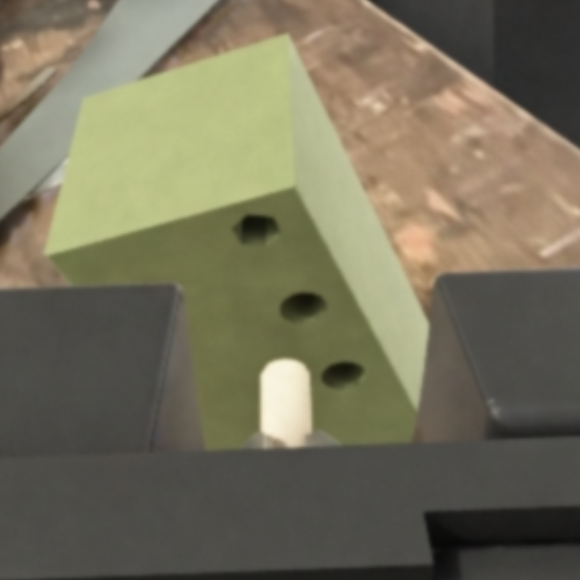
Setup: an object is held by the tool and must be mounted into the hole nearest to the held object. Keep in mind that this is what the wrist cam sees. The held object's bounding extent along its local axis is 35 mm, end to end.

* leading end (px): (285, 365)
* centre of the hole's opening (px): (303, 308)
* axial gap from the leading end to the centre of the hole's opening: 15 mm
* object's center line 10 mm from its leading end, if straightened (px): (286, 423)
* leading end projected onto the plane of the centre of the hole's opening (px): (283, 288)
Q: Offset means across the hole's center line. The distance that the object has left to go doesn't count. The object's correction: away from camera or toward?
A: Away from the camera.
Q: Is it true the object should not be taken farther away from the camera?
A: No
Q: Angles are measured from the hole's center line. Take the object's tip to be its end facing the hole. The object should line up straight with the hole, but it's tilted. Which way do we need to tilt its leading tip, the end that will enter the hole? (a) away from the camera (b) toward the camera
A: a
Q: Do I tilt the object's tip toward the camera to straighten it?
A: No.
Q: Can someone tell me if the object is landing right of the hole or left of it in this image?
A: It's landing left of it.
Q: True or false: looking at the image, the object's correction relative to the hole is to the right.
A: True
